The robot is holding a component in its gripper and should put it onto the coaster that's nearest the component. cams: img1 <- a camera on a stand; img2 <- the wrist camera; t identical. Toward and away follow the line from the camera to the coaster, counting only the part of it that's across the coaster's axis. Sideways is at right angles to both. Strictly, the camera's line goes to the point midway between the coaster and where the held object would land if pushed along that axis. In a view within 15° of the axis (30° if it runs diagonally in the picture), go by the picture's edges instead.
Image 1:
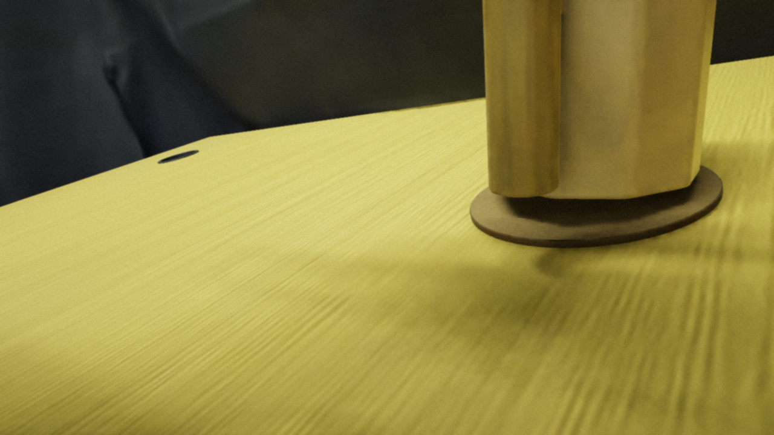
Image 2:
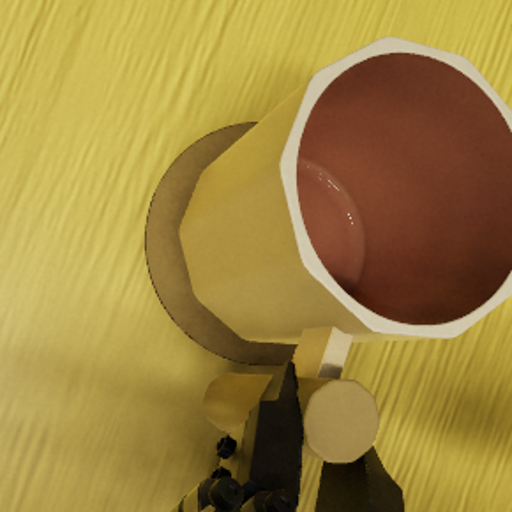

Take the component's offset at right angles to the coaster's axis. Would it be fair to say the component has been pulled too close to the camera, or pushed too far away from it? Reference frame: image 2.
pushed
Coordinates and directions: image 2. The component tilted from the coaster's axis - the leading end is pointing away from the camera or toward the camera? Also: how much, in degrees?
Toward, 8°
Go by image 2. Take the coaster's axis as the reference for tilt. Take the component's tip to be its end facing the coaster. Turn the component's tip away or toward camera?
away
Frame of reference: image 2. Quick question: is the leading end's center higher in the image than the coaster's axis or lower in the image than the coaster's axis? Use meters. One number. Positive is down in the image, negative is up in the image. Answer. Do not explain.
+0.0013
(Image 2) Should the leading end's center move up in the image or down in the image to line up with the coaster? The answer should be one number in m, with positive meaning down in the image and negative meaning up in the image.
-0.0013
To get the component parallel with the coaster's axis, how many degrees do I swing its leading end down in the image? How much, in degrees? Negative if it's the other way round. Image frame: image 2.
-1
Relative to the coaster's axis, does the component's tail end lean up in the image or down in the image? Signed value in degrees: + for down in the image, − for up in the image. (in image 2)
-1
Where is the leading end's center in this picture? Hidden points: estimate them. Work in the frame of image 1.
(587, 172)
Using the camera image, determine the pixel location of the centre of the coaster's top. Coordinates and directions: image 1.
(583, 190)
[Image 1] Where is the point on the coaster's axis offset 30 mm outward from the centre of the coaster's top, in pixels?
(576, 123)
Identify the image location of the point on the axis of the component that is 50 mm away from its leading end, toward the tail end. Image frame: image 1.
(590, 51)
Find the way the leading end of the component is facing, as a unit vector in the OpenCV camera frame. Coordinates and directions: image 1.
[0.10, 0.94, 0.31]
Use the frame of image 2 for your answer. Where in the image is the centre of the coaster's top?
(269, 244)
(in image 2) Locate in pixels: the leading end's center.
(279, 244)
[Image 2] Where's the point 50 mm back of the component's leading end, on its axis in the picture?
(334, 223)
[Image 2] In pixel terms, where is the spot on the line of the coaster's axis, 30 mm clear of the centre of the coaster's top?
(288, 237)
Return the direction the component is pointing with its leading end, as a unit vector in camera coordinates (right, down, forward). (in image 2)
[-0.40, 0.02, 0.91]
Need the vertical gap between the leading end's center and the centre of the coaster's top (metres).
0.0081 m
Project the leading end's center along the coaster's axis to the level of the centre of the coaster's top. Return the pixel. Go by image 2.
(274, 246)
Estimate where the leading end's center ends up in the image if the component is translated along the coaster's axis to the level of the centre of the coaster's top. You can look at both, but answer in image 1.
(588, 190)
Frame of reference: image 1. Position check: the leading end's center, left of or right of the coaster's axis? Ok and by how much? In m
Right, 0.0022 m
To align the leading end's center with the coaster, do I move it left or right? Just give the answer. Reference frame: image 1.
Left
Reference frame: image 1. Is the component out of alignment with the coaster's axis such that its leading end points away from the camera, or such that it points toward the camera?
Toward
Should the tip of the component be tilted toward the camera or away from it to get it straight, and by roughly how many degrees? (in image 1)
Away from the camera, 4°
